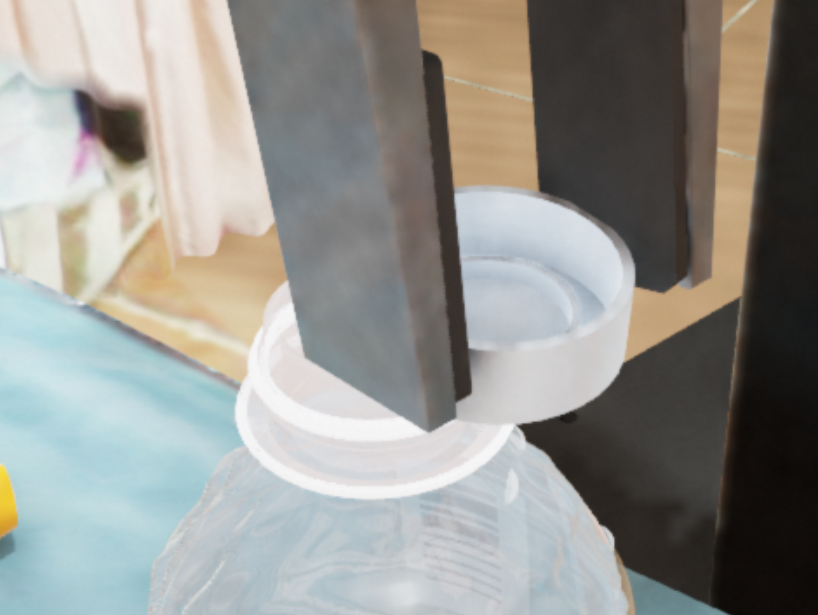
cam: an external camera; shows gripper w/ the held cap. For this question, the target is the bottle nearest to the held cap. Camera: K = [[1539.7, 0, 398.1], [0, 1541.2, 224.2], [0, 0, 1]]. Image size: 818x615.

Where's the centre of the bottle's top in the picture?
[372, 314]

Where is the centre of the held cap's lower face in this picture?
[489, 339]

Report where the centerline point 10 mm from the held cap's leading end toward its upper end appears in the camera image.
[494, 275]

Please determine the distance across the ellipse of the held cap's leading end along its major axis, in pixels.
270 px

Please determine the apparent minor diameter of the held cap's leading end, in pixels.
169 px

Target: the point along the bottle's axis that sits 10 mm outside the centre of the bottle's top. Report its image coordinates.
[370, 252]

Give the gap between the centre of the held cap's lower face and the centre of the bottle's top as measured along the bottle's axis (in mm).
5 mm

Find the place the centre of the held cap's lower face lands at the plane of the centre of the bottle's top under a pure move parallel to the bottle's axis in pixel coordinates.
[489, 372]

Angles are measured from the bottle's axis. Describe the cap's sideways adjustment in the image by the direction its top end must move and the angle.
Left, 3°

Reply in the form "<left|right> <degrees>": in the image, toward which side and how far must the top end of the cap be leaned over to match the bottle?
left 3

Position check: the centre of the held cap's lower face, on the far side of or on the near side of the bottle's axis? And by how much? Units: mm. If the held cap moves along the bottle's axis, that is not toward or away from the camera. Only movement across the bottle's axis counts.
Near side, 13 mm

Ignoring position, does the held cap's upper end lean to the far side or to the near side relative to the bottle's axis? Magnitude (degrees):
Near side, 3°

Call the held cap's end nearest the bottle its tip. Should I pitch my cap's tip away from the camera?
No.

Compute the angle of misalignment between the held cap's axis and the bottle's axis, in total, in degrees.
4°
